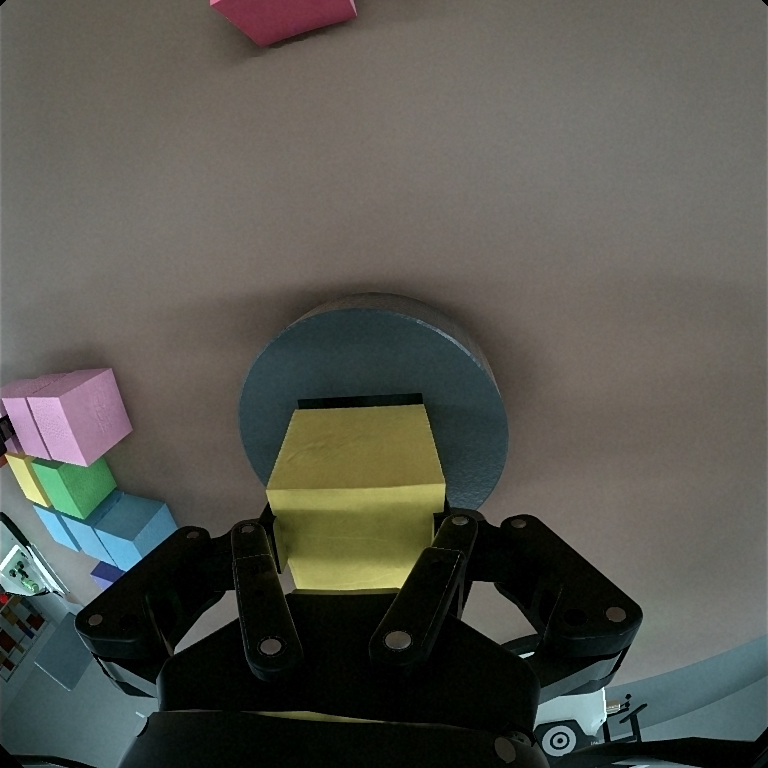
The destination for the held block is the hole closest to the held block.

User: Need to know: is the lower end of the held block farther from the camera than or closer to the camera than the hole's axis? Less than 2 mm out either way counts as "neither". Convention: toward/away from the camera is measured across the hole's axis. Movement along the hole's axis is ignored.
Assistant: neither
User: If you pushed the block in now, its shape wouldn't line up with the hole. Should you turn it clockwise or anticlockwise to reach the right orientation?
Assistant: Turn it anticlockwise.
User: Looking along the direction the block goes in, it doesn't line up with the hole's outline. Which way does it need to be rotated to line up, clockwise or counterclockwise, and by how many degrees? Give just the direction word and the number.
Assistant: counterclockwise 4.6
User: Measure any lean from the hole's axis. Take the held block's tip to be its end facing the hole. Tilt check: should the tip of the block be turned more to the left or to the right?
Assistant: right
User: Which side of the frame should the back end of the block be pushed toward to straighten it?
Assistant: Left
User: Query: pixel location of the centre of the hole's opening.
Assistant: (365,449)
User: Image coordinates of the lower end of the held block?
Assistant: (362,458)
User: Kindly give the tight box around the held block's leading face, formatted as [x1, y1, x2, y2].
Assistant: [293, 403, 424, 502]
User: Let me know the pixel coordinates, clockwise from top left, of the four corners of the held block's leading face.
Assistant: (293,409), (424,403), (422,498), (311,502)
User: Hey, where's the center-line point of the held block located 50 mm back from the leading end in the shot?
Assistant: (360,530)
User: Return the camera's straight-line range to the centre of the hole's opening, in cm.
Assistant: 19.7 cm
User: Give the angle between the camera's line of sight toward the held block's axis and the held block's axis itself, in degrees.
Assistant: 36.0°
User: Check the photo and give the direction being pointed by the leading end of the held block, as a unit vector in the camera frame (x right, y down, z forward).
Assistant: [-0.03, -0.42, 0.91]
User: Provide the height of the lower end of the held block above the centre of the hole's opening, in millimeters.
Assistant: 8.3 mm
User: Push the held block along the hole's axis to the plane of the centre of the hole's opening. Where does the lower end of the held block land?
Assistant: (365,449)
